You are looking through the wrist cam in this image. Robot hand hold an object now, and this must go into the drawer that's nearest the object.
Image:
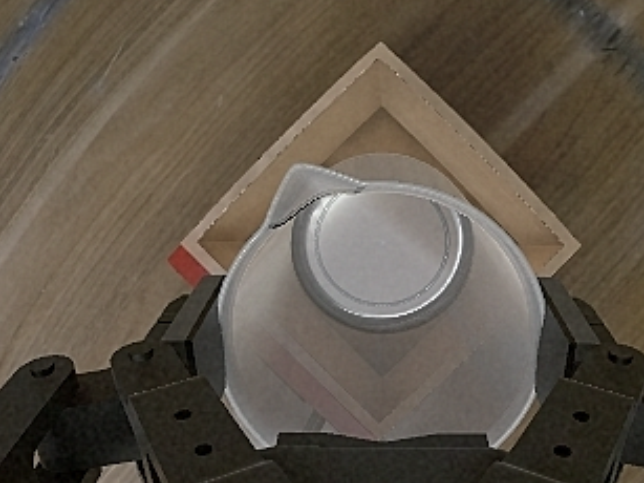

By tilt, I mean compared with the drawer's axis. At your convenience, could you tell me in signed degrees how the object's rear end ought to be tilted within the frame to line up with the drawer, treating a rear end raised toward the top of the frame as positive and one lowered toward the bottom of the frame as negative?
+15°

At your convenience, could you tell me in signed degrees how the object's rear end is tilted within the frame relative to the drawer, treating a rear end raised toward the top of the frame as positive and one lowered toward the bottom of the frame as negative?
-15°

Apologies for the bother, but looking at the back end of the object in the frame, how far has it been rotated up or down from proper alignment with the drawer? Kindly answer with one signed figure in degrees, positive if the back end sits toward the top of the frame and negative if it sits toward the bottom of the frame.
-15°
